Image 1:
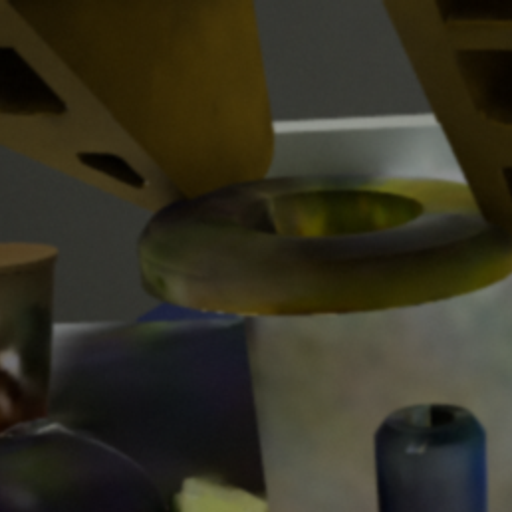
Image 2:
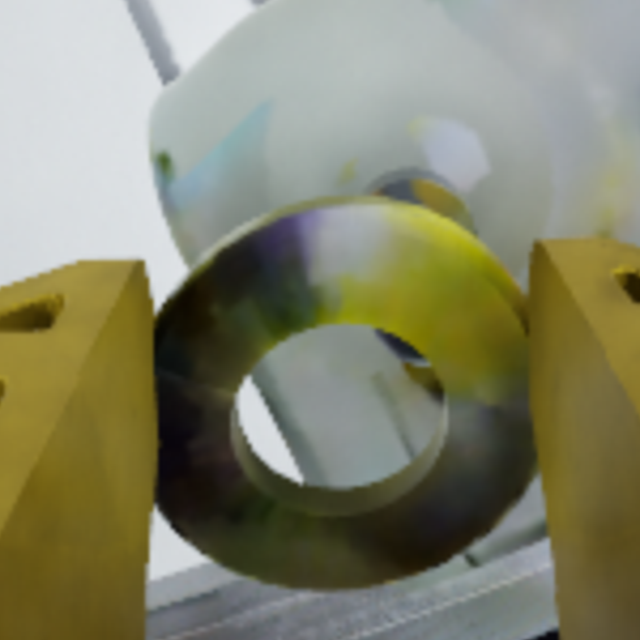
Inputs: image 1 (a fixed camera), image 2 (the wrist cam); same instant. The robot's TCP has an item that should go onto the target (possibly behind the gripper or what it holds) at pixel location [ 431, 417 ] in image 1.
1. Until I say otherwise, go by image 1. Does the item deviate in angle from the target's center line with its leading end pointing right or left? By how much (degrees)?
Right, 0.6°

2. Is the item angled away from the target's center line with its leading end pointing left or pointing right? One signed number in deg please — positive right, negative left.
0.6

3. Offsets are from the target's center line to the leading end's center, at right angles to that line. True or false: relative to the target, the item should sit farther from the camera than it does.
False

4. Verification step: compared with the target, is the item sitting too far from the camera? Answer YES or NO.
YES

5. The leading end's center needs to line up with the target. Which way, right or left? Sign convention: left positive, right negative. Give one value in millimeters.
-9

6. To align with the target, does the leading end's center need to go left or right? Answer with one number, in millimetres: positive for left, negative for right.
-9

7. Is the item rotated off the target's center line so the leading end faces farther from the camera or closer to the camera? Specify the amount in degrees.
Farther, 1.8°

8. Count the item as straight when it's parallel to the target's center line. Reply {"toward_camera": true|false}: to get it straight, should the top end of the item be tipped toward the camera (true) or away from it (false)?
{"toward_camera": false}
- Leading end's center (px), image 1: (332, 267)
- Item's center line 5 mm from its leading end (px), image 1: (328, 216)
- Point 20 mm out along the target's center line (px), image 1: (423, 217)
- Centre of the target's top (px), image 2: (428, 315)
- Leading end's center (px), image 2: (336, 395)
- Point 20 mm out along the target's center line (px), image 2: (445, 393)
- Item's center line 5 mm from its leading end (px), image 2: (336, 420)
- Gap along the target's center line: 15 mm
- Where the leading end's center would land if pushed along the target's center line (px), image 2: (337, 336)
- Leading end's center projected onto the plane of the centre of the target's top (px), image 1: (341, 415)

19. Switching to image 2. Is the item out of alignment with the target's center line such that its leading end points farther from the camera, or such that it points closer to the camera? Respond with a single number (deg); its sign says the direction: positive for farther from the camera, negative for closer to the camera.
-1.9

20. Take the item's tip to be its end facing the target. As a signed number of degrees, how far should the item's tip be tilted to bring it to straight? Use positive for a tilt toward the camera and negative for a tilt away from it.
-1.9°
